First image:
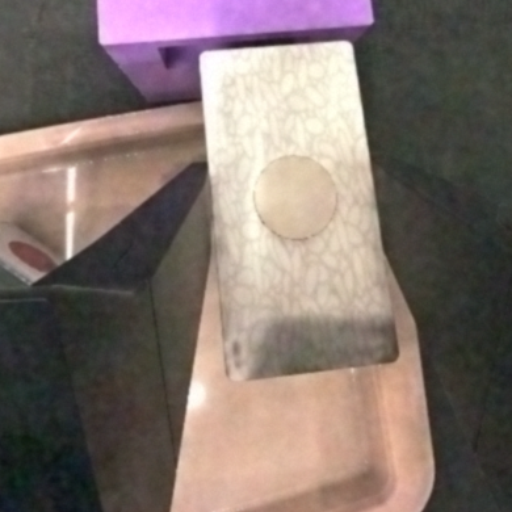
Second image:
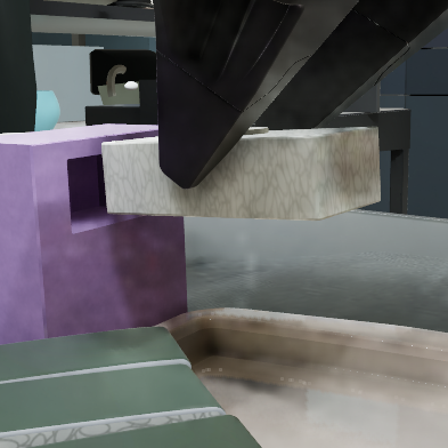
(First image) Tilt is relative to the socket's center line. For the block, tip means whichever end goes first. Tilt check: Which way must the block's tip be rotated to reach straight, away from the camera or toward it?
The tip must be rotated 3° toward the camera.
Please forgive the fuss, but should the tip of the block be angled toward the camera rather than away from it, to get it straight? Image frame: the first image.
Yes
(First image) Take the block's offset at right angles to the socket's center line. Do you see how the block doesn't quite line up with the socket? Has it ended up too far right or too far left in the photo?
It's ended up too far right.
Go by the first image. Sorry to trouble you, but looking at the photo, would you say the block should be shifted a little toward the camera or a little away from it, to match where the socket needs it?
away
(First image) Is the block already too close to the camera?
Yes
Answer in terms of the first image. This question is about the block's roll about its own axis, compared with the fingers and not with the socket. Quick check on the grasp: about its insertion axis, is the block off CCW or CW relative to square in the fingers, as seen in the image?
CW
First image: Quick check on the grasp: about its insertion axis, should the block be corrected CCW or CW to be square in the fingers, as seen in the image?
CCW
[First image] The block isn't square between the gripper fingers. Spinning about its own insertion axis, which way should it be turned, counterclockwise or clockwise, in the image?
counterclockwise
